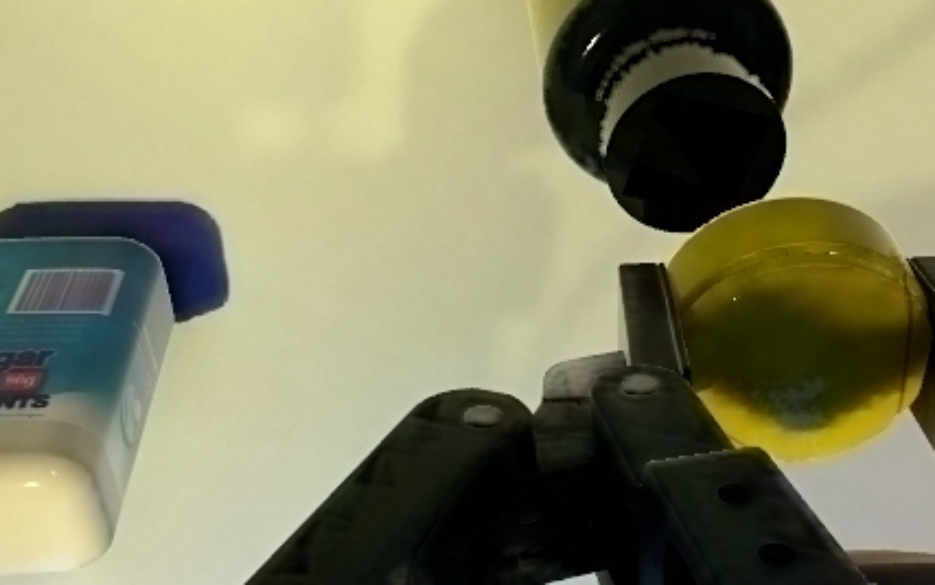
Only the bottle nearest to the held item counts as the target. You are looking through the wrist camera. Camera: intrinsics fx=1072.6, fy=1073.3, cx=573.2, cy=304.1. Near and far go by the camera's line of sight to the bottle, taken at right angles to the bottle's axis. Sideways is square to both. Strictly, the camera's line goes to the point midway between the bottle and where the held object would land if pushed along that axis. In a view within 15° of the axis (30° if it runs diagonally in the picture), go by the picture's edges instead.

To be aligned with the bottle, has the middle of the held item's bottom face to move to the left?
Yes
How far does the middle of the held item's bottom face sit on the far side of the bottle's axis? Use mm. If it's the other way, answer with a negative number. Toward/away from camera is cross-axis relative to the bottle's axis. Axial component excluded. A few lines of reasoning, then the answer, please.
Leading end at (779, 300), bottle at (695, 156)
Gap along the axis ≈ 33.0 mm
Pushed straight on, it lands at (732, 189)
Its miss has a component of 44.4 px further from the camera
Scale that way ≈ 4.65 px/mm
Offset = 44.4 / 4.65 = 9.5 mm
Answer: 9.5
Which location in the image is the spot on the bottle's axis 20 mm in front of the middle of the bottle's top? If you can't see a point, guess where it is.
(719, 219)
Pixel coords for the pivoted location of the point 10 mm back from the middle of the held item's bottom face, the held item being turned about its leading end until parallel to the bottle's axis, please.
(796, 341)
